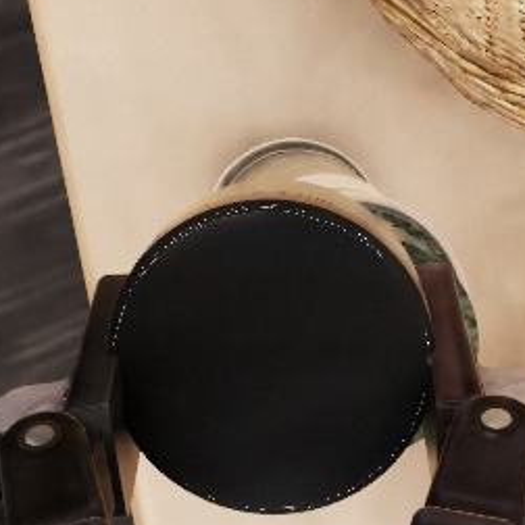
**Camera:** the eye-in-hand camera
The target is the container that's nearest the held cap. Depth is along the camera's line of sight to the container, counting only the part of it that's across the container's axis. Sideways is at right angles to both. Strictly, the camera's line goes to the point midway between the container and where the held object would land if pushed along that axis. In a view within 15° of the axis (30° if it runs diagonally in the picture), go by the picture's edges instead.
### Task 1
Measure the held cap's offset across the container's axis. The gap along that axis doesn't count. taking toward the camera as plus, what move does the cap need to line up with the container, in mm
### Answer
-14.8 mm
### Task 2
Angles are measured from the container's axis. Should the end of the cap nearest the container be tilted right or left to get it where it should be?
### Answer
left
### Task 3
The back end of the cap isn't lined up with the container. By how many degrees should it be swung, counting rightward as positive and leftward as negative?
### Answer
+7.9°
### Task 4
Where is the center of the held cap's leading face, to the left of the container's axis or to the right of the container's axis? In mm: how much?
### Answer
left, 12.4 mm
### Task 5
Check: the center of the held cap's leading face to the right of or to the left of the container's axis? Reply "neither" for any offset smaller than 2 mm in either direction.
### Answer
left
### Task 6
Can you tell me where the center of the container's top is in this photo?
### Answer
(366, 349)
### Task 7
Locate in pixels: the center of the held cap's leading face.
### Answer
(276, 326)
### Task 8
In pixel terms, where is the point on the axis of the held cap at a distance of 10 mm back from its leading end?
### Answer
(273, 344)
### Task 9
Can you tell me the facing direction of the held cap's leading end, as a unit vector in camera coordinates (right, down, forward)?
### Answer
[0.05, -0.20, 0.98]
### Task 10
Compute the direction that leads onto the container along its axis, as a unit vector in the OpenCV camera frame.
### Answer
[-0.11, -0.20, 0.97]
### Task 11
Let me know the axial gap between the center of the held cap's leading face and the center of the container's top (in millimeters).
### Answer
11.5 mm
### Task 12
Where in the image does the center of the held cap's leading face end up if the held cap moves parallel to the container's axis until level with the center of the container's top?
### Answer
(270, 307)
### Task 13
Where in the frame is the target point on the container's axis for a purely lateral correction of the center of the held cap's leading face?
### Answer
(378, 369)
